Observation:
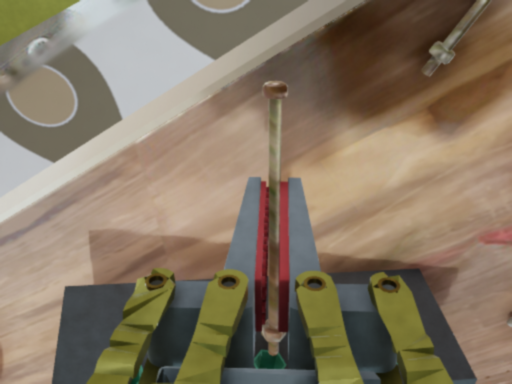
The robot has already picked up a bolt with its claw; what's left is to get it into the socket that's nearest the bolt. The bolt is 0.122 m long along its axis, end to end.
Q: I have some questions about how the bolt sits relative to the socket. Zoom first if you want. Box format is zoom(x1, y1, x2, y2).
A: zoom(190, 244, 330, 384)
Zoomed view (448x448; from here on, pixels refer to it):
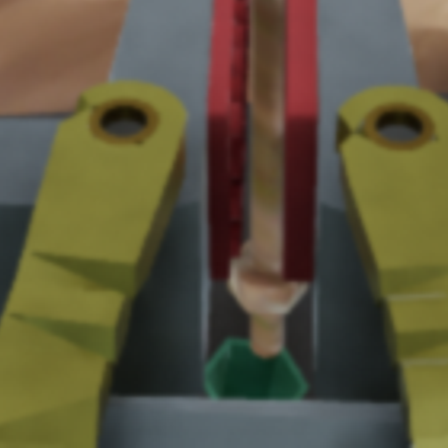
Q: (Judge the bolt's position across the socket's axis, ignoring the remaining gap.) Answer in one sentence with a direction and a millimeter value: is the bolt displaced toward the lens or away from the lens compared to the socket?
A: It is displaced 4.8 mm toward the lens.
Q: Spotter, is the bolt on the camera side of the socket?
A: Yes
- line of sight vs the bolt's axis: 46°
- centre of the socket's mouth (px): (253, 381)
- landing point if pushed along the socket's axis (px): (254, 410)
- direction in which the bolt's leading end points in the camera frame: [0.01, 0.88, 0.47]
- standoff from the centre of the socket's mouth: 15.5 mm
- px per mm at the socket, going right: 6.9
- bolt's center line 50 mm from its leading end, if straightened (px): (316, 95)
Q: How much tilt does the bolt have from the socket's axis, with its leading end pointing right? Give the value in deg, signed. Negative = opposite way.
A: 8
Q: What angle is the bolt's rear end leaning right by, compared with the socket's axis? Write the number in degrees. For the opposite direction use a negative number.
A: -8
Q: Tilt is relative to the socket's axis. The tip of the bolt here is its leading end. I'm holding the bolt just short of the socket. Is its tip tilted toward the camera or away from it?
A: Toward the camera.
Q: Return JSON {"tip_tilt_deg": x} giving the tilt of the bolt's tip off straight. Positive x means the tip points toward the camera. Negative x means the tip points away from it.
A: {"tip_tilt_deg": 9}
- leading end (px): (267, 345)
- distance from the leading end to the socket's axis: 4.9 mm
